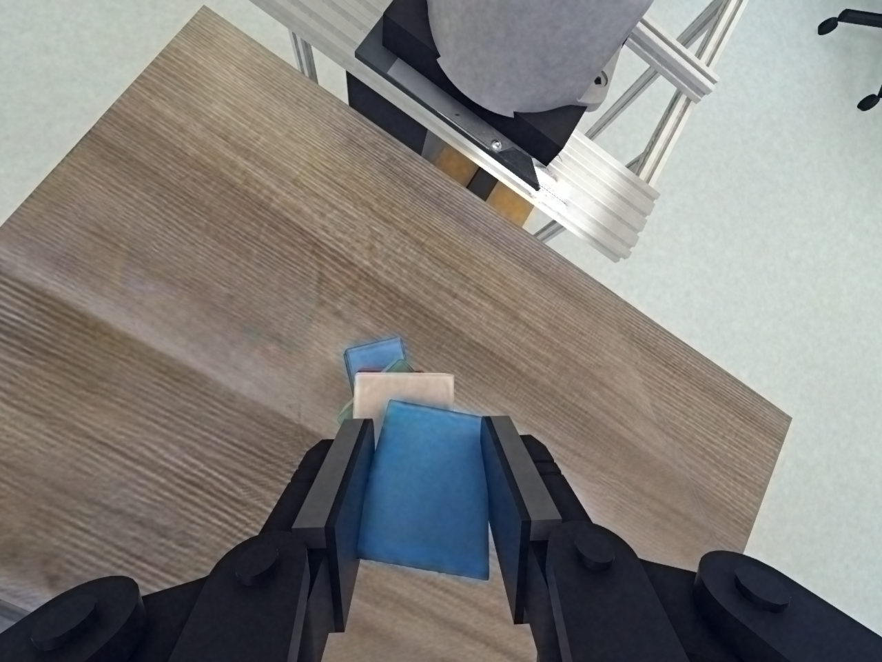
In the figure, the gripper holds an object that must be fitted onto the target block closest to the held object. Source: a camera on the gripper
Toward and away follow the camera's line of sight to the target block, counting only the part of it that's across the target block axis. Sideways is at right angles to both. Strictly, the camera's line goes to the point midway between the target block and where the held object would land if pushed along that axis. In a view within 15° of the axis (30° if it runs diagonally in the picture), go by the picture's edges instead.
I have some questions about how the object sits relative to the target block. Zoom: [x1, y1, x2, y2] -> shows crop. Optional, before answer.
[290, 290, 540, 540]
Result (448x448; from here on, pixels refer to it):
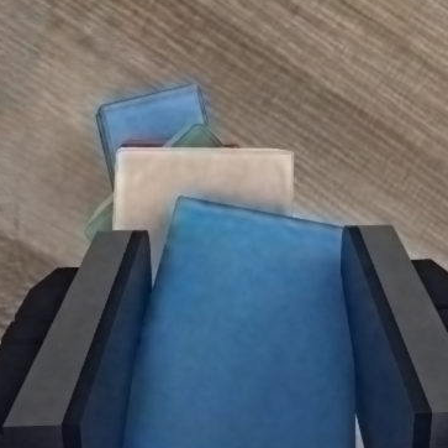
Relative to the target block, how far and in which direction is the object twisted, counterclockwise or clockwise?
It's twisted 10° clockwise.
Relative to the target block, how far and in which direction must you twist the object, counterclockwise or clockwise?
Twist it 10° counterclockwise.
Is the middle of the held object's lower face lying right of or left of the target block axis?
Right
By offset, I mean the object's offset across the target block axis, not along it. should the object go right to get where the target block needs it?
no
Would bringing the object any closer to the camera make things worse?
No
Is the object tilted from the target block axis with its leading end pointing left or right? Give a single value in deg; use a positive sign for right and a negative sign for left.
8
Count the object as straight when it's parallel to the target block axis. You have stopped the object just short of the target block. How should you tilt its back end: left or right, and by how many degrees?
Right, 8°
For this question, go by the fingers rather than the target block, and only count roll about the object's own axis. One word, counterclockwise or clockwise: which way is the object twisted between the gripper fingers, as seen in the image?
clockwise
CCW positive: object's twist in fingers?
-12°
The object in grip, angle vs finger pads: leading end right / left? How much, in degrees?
0°
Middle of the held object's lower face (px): (250, 298)
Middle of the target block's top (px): (205, 237)
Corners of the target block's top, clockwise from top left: (114, 149), (295, 150), (292, 321), (107, 330)
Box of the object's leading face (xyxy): [142, 194, 354, 403]
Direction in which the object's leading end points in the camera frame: [-0.05, 0.07, 1.00]
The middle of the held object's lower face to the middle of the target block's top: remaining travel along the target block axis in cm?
Hard to tell from nearly end-on: roughly 0.00 to 0.90 cm. A look from the side would settle it.
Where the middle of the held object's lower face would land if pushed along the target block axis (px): (245, 291)
